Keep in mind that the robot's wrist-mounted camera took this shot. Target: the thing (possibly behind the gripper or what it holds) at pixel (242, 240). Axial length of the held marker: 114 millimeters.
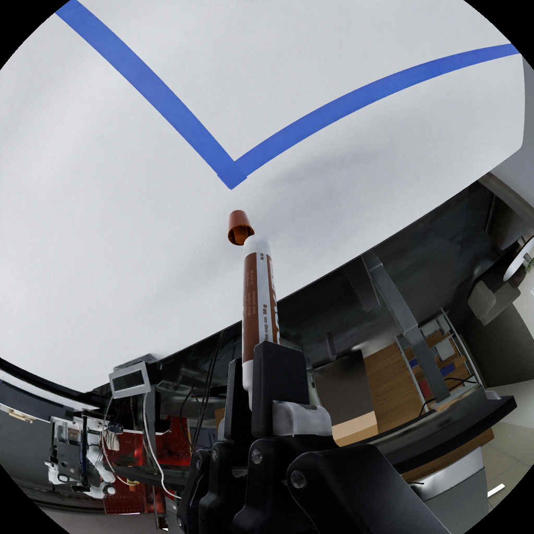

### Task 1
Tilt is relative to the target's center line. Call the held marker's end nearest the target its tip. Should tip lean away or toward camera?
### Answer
toward

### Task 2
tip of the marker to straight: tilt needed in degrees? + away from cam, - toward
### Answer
-2.6°

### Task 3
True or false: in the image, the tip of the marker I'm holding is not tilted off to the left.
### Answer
True

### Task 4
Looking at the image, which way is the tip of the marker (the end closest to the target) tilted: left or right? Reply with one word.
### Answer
right

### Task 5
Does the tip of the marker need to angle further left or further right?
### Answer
Further left

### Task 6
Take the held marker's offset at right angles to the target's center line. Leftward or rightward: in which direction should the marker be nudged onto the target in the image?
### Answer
Leftward
